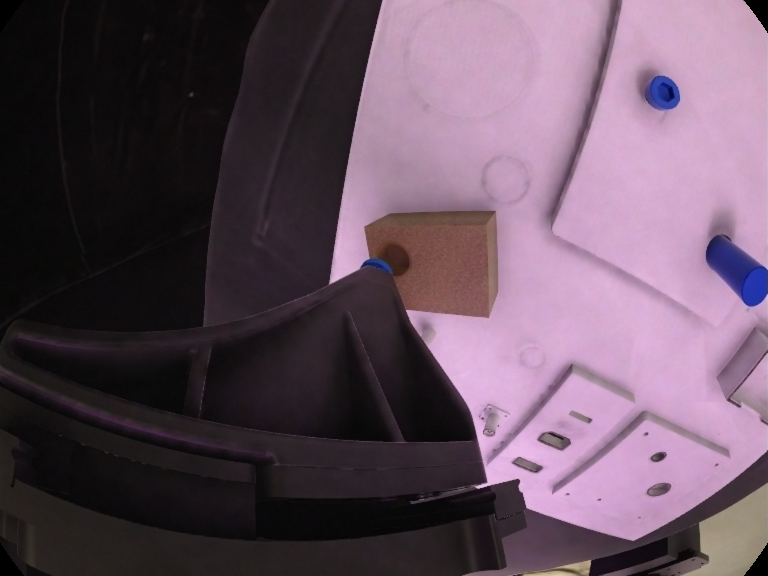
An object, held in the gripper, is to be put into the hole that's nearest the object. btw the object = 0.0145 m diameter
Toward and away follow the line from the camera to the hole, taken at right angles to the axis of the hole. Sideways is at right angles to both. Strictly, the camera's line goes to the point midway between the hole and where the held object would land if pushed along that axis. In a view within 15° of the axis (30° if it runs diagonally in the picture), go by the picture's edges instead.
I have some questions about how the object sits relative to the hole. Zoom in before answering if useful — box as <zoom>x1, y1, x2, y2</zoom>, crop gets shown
<zoom>330, 220, 430, 320</zoom>
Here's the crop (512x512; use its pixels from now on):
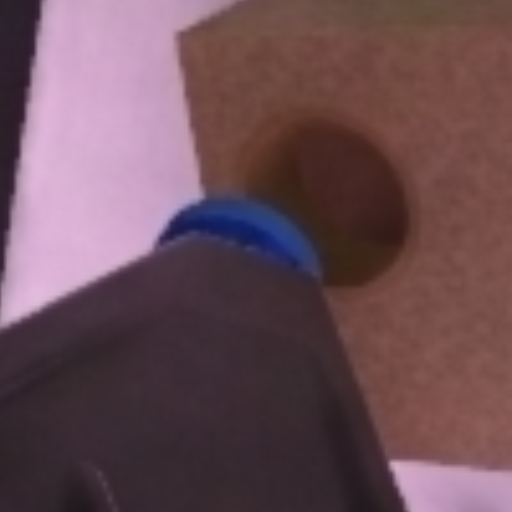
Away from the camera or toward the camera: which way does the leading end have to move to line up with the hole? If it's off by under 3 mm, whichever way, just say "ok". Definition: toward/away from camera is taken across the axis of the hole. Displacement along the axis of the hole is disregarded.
ok
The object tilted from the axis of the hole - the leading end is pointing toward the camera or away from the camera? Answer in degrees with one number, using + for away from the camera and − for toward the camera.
3
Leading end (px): (240, 268)
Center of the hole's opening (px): (324, 205)
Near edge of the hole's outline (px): (385, 156)
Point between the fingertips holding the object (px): (195, 321)
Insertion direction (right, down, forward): [0.46, -0.42, 0.78]
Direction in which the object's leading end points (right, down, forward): [0.27, -0.56, 0.79]
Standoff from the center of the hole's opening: 15.5 mm
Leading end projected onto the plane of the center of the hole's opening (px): (319, 204)
